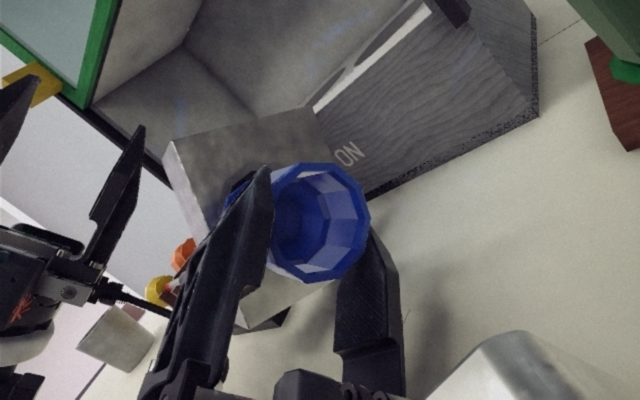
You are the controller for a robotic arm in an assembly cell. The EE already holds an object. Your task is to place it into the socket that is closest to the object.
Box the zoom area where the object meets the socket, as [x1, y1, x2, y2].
[140, 140, 360, 360]
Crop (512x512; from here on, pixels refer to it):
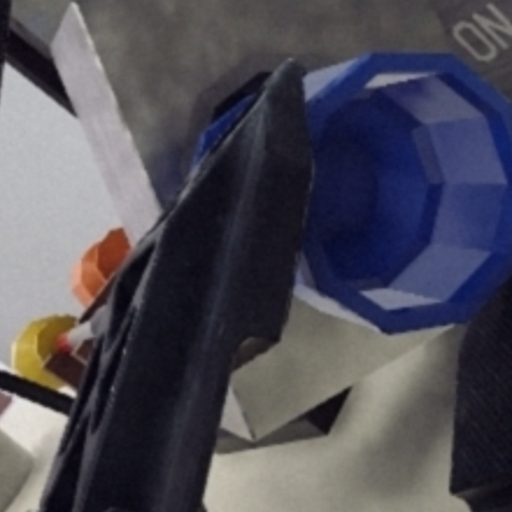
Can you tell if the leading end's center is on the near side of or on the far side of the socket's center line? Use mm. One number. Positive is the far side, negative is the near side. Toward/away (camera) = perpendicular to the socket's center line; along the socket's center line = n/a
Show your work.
Leading end at [282, 188], socket at [296, 161]
Gap along the axis ≈ 4.6 mm
Pushed straight in, it lands at [275, 190]
Its miss has a component of 29.7 px to the near side
Scale that way ≈ 4.07 px/mm
Offset = 29.7 / 4.07 = 7.3 mm
Final answer: -7.3
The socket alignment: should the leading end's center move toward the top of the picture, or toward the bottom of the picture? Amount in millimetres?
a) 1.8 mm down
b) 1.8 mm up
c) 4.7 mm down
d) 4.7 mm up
d
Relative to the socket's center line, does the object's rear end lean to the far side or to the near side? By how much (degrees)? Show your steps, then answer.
If it were straight, the object would be seen about 21° from end-on
It's seen about 20° from end-on
Its rear end leans 21 - 20 = 1° to the near side, so its leading end points to the far side
Final answer: near side, 1 deg
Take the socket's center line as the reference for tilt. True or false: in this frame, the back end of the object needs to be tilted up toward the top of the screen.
True
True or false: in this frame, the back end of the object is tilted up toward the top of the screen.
False
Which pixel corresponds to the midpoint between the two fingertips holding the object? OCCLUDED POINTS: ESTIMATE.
[409, 134]
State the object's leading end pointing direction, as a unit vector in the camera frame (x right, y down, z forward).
[-0.49, 0.05, 0.87]
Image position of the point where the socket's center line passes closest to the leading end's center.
[303, 159]
